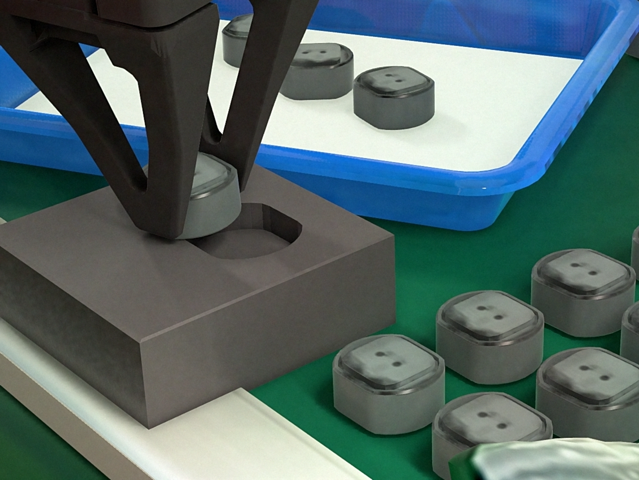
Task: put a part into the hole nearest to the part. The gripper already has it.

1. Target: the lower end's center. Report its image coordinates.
(191, 215)
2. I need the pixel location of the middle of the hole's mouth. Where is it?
(241, 230)
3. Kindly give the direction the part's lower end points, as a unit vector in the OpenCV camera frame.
[0.09, 0.86, 0.50]
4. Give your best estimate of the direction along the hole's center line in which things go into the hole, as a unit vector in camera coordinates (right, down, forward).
[0.04, 0.88, 0.47]
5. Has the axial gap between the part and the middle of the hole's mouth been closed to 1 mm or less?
yes
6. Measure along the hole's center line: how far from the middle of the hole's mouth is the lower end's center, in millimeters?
0.7 mm
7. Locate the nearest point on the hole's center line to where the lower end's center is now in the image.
(241, 227)
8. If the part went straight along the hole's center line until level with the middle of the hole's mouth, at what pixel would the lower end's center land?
(191, 217)
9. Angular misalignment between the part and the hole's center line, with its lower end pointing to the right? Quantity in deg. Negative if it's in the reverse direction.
3
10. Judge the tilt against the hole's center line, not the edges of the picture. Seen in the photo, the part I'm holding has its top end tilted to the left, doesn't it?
Yes
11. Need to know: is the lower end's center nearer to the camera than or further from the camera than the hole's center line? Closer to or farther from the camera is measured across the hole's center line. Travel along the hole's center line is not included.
further
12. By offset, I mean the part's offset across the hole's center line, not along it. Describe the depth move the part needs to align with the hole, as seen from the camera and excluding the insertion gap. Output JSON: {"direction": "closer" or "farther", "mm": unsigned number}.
{"direction": "closer", "mm": 9.5}
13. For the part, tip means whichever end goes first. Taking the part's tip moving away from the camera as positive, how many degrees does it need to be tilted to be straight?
-2°
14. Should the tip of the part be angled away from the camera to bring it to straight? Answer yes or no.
no
